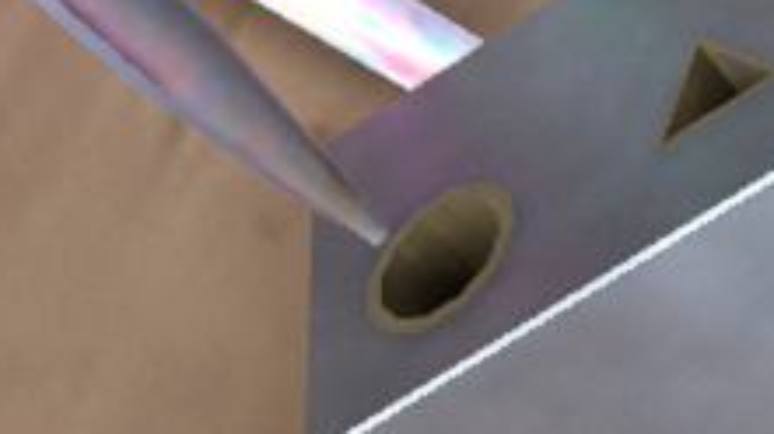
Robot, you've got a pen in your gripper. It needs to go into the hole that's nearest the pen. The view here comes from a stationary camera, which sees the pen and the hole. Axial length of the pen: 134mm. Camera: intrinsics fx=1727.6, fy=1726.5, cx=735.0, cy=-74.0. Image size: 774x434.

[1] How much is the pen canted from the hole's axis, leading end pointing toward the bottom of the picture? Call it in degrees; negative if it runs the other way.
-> -1
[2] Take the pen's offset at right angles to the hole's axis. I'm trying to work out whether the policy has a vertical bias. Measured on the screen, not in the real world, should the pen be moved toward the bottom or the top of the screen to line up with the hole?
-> Top
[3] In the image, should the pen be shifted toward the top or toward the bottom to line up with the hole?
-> Toward the top
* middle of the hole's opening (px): (439, 255)
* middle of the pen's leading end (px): (378, 236)
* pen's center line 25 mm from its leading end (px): (146, 28)
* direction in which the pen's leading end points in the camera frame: [0.53, 0.67, 0.52]
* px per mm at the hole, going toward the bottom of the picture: 13.0
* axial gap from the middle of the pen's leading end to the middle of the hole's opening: 6 mm
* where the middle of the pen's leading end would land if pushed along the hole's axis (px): (428, 282)
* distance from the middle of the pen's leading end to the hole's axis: 3 mm
